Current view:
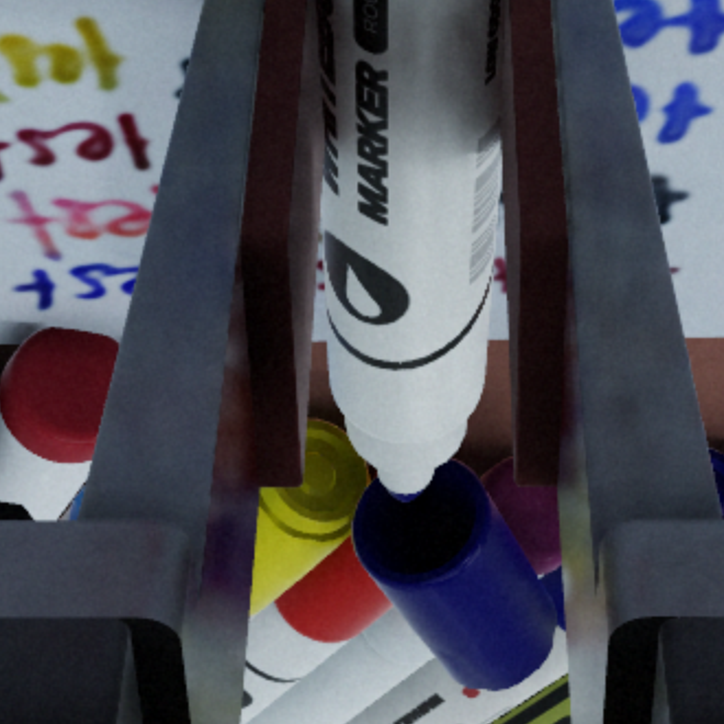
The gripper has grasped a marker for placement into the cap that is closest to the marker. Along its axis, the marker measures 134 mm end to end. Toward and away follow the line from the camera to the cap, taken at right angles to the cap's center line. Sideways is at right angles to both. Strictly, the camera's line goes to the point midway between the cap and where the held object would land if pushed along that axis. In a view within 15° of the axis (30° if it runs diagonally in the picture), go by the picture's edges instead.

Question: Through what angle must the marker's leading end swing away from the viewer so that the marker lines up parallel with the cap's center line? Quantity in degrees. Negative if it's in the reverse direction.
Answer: -10

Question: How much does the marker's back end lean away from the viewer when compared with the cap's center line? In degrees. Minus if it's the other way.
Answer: -10

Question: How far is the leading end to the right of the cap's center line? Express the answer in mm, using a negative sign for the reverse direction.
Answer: 0

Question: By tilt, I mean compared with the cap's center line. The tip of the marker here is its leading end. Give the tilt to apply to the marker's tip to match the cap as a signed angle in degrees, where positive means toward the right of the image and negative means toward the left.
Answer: +15°

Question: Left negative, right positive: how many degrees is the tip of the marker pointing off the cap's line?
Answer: -15°

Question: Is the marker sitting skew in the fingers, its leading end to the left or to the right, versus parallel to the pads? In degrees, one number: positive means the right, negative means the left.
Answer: -1

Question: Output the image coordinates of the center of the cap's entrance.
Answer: (418, 518)

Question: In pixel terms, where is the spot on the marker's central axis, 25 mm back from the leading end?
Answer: (406, 385)

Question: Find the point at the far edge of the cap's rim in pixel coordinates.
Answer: (389, 475)

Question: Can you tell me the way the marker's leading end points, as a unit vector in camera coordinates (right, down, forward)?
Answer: [0.00, 0.62, 0.79]

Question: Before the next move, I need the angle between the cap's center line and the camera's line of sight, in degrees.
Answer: 32

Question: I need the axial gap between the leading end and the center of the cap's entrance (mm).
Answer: 5

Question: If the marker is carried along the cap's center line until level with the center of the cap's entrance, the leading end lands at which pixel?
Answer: (419, 517)
